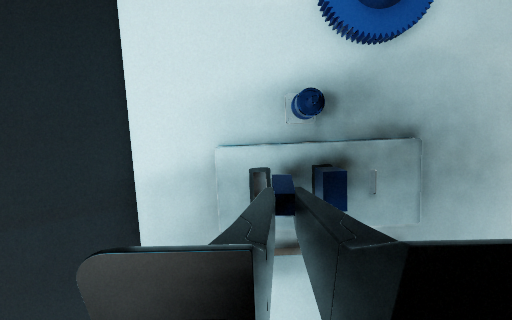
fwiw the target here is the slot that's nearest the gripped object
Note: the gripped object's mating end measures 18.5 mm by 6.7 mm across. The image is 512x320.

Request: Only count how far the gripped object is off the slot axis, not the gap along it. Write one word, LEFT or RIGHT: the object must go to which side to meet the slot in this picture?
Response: LEFT
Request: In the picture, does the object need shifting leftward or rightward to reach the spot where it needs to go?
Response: It needs shifting leftward.
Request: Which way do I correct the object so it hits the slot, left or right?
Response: left
